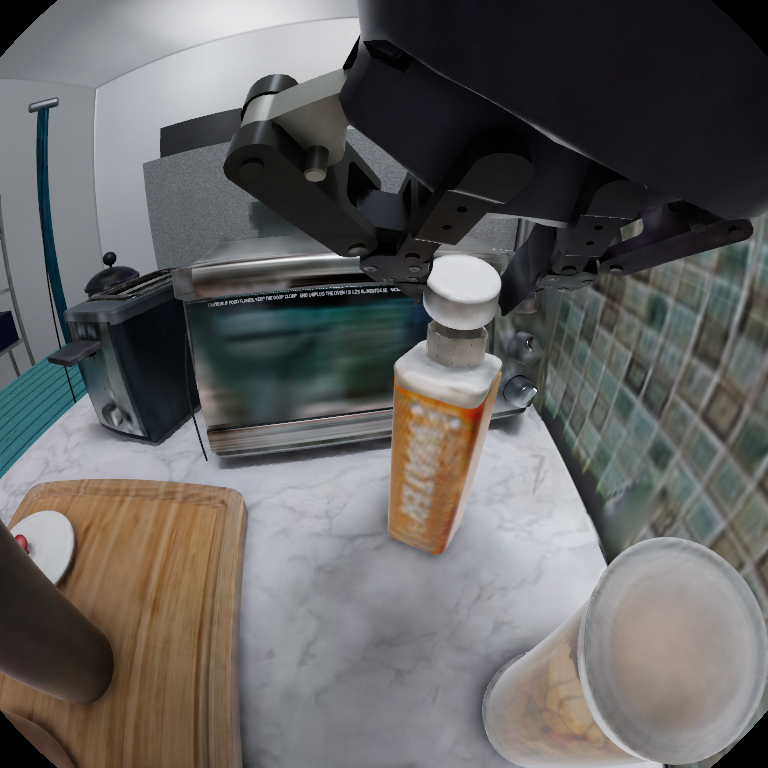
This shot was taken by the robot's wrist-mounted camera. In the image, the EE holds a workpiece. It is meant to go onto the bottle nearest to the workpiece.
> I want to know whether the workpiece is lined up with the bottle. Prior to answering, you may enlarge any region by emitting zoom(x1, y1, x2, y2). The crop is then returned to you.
zoom(400, 240, 520, 360)
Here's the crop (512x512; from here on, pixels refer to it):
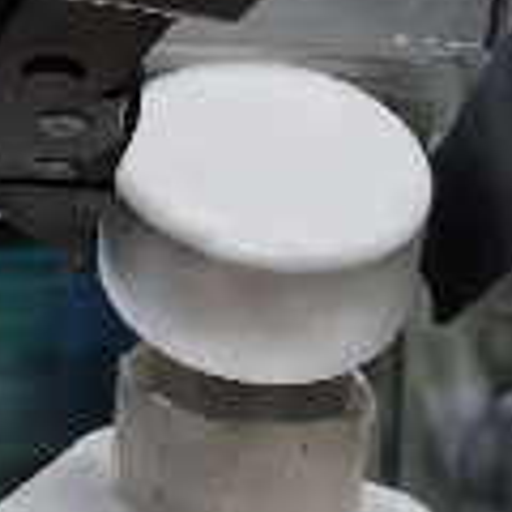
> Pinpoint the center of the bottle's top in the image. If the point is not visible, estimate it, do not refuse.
x=248, y=376
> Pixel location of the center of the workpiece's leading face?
x=254, y=273
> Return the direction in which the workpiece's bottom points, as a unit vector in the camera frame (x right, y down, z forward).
[0.03, 0.56, 0.83]
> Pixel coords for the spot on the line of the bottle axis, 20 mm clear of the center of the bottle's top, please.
x=264, y=241
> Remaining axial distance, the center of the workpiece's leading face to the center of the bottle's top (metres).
0.0171 m
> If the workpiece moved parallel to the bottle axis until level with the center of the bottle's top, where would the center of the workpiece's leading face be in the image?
x=240, y=392
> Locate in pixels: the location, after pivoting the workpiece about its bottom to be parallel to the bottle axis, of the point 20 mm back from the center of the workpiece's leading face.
x=270, y=127
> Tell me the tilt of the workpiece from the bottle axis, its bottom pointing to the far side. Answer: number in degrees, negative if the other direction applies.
26
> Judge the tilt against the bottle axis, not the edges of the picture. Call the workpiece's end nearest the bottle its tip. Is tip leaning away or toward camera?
away
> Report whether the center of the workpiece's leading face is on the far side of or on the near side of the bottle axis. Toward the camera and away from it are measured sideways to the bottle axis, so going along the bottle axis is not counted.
Near side
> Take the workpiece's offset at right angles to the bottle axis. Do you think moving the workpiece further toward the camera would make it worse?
Yes
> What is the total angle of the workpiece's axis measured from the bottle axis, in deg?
26°
